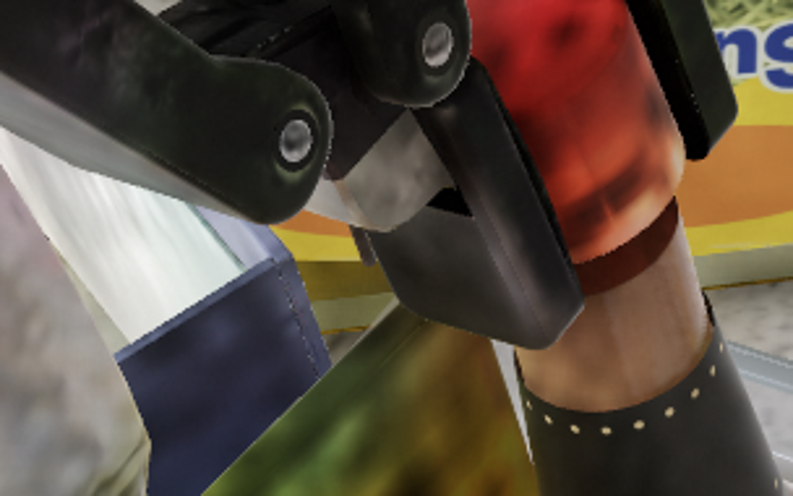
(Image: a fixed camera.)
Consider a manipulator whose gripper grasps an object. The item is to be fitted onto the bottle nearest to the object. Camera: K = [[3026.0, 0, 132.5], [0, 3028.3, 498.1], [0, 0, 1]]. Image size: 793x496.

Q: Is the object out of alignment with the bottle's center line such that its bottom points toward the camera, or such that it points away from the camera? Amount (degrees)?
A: 1 degree toward
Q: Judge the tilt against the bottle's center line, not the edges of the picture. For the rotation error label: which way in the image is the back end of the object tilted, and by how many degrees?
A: Left, 4°
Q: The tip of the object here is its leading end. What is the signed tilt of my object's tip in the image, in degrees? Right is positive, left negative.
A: 4°
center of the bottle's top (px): [580, 227]
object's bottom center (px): [566, 183]
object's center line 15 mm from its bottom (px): [524, 79]
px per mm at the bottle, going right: 9.4
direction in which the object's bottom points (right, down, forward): [0.38, 0.64, 0.67]
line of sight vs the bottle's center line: 48 degrees
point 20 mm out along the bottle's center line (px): [538, 89]
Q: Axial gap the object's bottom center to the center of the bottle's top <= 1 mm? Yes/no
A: no
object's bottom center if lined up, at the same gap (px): [567, 184]
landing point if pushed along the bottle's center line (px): [579, 226]
